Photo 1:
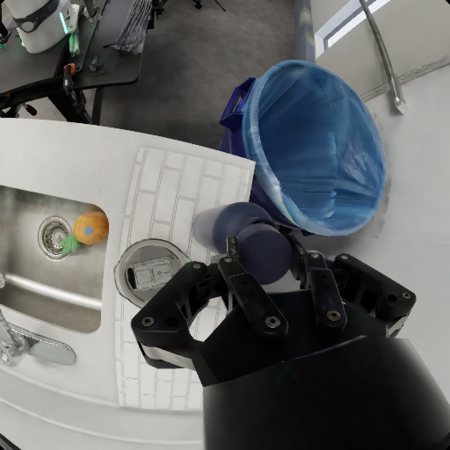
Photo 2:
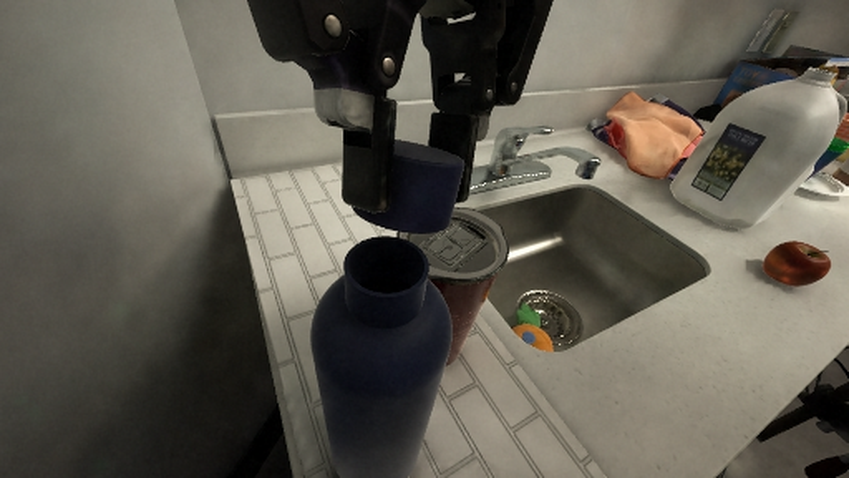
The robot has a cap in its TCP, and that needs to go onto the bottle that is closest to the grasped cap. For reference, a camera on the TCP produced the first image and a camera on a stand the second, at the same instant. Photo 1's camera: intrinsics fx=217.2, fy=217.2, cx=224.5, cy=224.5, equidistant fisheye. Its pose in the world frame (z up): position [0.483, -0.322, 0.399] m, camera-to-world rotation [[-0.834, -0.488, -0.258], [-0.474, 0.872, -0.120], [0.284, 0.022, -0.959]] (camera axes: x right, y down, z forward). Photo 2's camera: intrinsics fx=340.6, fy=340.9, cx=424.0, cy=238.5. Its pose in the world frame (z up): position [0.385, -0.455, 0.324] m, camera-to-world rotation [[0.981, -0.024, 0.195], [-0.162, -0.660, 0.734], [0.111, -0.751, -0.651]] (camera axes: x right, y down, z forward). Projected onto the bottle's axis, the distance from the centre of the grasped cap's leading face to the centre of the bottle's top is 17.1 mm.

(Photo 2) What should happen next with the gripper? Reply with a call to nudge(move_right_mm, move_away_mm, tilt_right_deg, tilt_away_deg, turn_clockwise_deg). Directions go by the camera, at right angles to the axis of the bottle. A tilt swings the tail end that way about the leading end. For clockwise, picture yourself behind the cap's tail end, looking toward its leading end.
nudge(-4.6, -13.6, -6, -17, 0)
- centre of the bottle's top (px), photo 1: (262, 236)
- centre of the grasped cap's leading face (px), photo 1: (258, 248)
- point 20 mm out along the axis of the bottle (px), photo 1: (273, 238)
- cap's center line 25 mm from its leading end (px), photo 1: (264, 258)
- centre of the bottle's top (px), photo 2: (387, 263)
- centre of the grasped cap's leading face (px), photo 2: (401, 213)
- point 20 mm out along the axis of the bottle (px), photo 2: (389, 227)
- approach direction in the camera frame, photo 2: [-0.11, 0.75, 0.65]
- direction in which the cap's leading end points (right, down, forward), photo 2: [-0.20, 0.90, 0.39]
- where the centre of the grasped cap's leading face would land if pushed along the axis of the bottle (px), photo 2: (398, 243)
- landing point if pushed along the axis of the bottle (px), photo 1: (250, 245)
